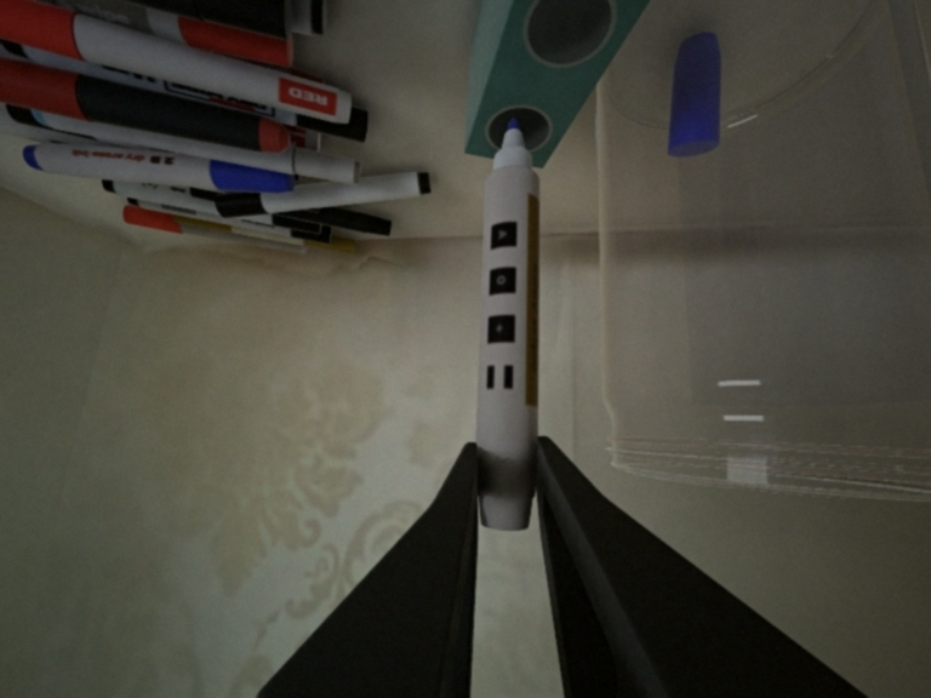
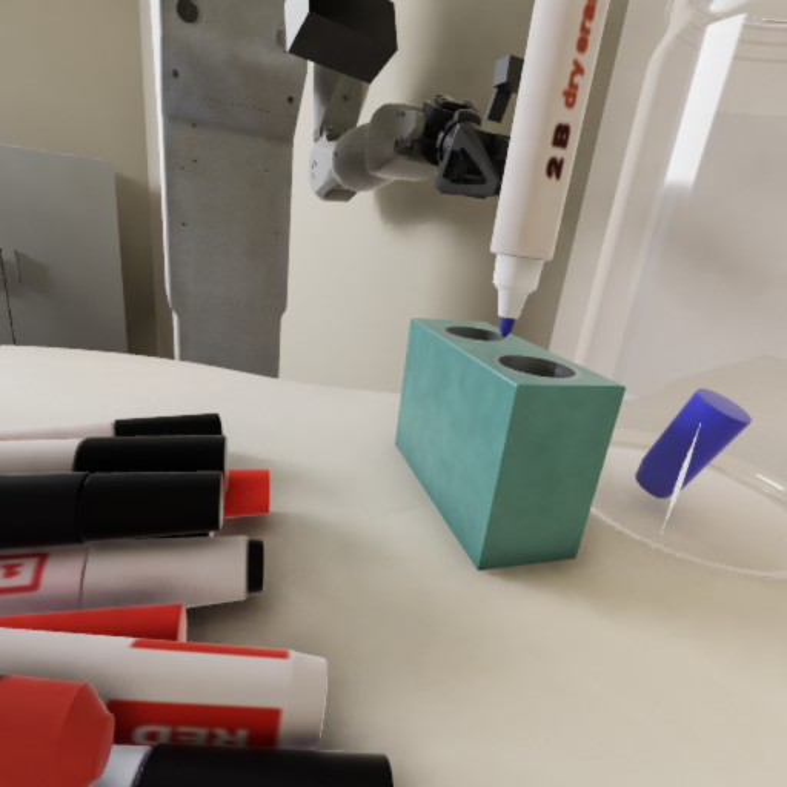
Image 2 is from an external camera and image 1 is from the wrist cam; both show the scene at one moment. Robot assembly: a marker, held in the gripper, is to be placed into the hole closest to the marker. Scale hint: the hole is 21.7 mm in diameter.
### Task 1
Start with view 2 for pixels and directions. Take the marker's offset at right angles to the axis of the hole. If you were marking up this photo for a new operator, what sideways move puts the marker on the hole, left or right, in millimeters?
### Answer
Right, 10.6 mm
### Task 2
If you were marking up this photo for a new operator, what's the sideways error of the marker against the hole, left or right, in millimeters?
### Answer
Left, 10.6 mm
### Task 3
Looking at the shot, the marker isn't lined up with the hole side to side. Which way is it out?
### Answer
Left
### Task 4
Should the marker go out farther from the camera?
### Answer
No
